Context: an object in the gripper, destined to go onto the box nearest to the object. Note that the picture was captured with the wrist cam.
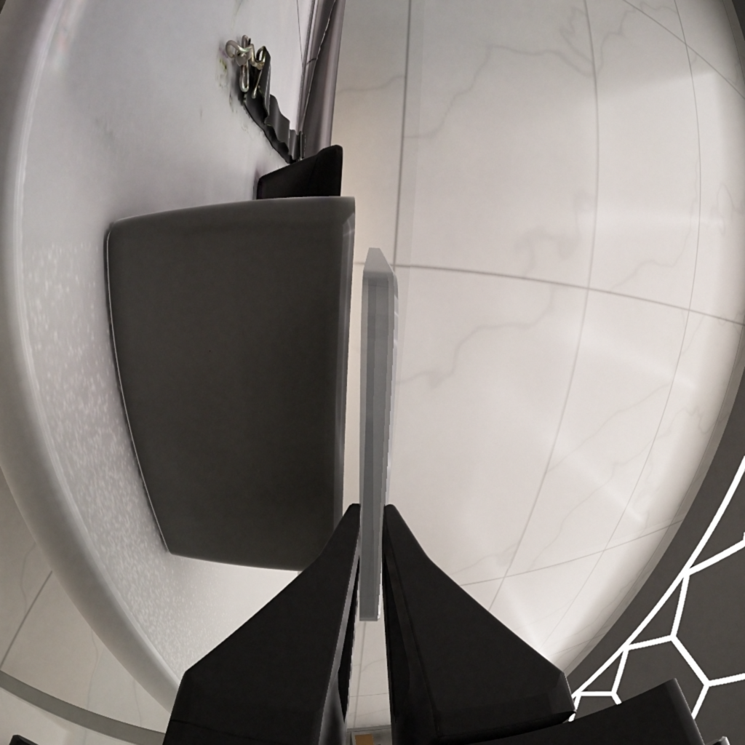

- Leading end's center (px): [364, 388]
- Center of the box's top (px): [333, 346]
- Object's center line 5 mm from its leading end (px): [374, 388]
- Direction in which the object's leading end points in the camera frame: [-1.00, -0.02, -0.01]
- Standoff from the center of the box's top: 17 mm
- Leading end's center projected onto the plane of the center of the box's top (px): [332, 387]
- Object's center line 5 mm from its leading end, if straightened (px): [374, 388]
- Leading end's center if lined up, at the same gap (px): [364, 347]
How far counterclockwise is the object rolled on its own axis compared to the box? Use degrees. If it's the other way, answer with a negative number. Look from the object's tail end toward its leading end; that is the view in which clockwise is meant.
1
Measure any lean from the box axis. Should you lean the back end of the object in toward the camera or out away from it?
away
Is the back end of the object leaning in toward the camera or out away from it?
toward
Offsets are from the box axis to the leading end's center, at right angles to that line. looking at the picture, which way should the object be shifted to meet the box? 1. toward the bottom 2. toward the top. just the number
2
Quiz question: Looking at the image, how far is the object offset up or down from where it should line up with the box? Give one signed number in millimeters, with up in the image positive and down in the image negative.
-22 mm
